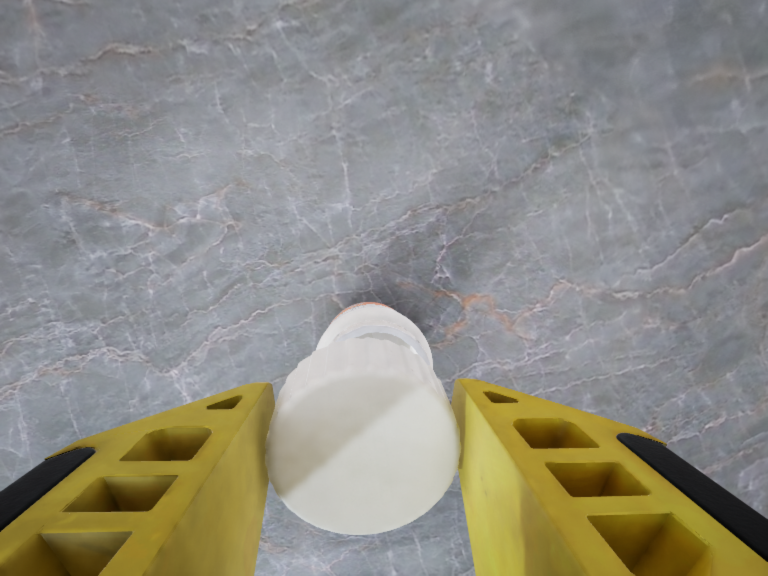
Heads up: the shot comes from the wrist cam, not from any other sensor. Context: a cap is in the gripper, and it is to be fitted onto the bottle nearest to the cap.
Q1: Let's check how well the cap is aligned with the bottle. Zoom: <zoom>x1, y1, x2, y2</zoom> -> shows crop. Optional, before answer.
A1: <zoom>210, 266, 520, 576</zoom>
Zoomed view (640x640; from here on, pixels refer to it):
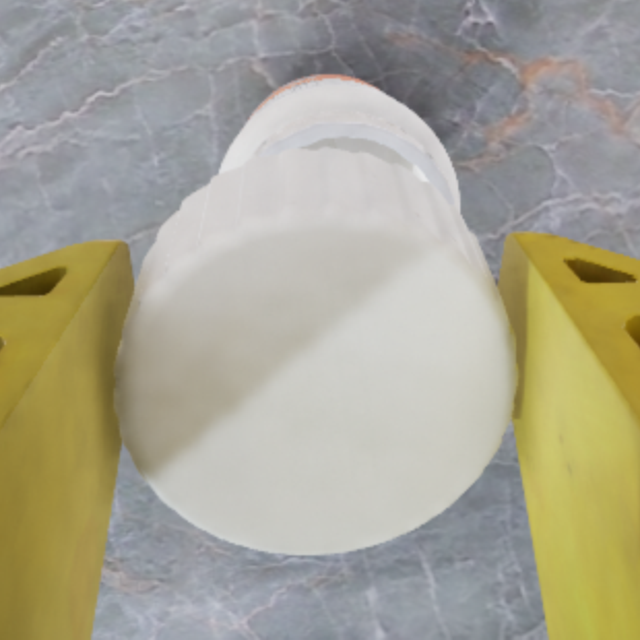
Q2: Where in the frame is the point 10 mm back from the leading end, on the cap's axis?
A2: (318, 365)
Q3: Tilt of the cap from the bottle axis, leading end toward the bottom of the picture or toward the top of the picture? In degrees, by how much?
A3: 15° up
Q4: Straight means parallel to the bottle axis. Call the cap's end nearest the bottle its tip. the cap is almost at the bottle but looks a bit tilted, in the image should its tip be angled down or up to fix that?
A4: its tip should be angled down.
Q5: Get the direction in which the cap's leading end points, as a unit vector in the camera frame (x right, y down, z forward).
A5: [-0.08, -0.26, 0.96]
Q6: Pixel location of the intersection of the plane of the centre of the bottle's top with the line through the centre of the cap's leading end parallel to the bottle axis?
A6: (314, 255)
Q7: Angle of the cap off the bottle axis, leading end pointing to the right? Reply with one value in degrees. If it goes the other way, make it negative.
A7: -1
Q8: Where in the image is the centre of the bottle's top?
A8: (343, 240)
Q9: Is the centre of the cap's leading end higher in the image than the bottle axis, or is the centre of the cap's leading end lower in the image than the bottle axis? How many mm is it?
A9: 2.2 mm lower
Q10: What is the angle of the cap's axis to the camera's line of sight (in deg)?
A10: 33
